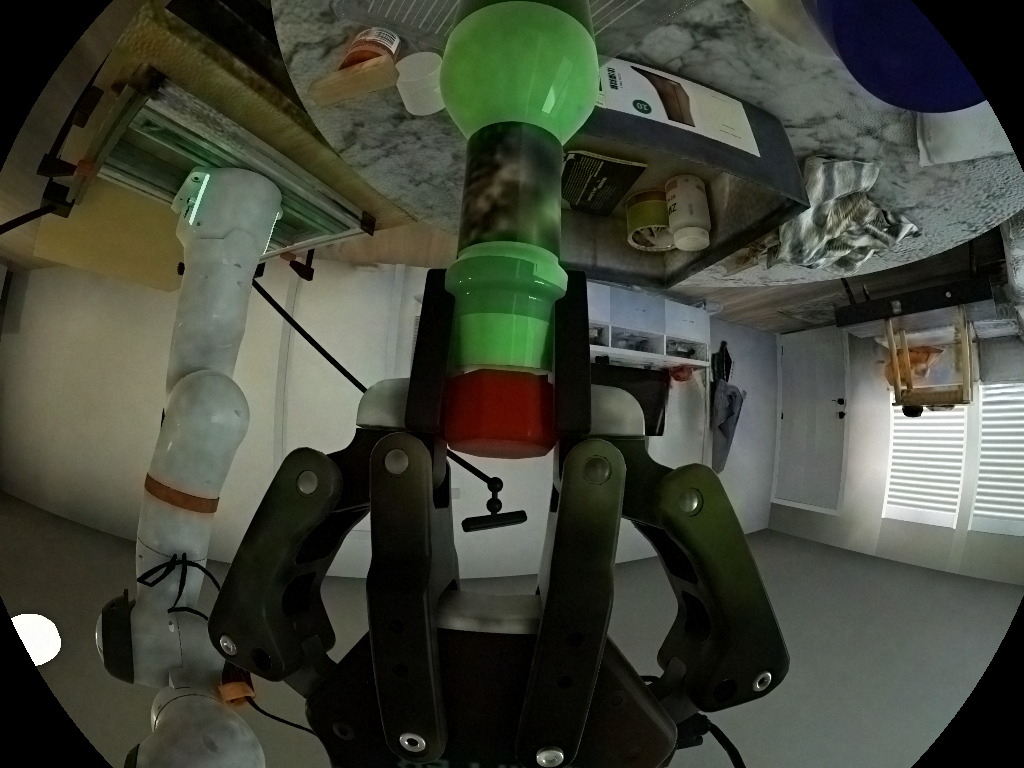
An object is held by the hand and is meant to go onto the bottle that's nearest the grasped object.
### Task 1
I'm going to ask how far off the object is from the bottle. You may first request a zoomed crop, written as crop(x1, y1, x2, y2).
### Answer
crop(410, 310, 610, 510)
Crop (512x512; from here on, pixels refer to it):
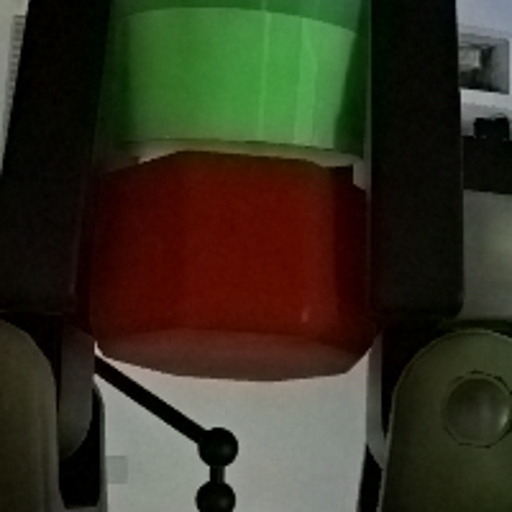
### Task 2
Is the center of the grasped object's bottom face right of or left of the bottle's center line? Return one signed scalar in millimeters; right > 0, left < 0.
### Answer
+0.2
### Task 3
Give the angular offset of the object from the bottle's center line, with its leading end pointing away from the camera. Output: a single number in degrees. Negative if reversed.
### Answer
+18
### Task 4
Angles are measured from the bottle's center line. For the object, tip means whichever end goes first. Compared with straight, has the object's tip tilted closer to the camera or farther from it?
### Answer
Farther from the camera.
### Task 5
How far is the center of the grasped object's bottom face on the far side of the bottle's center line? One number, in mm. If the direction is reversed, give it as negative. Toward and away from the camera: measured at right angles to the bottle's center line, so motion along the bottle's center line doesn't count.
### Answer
+0.1
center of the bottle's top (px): (237, 155)
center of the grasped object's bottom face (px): (236, 205)
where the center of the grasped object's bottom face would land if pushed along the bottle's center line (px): (239, 156)
